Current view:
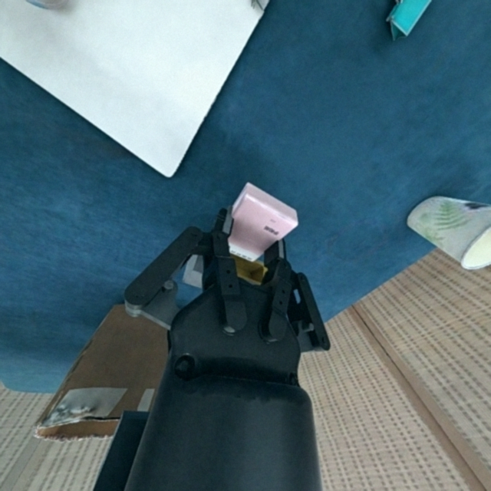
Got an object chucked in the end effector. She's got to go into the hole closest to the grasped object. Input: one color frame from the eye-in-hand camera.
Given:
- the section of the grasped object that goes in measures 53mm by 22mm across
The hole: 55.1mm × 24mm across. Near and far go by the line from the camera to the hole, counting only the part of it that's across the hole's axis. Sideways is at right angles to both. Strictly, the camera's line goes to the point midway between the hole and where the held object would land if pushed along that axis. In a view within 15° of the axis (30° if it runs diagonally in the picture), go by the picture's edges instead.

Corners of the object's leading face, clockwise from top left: (216, 232), (253, 249), (252, 262), (212, 246)
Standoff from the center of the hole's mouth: 3.5 mm
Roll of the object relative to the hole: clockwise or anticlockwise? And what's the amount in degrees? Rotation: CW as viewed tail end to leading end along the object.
2° clockwise
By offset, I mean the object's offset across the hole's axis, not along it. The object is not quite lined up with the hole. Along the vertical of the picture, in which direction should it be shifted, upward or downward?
Downward
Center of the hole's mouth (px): (244, 266)
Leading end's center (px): (234, 247)
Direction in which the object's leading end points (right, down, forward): [-0.49, 0.52, 0.70]
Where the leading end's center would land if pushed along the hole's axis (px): (233, 249)
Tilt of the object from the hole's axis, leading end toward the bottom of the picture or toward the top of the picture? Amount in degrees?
6° down
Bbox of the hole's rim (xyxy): [222, 249, 263, 283]
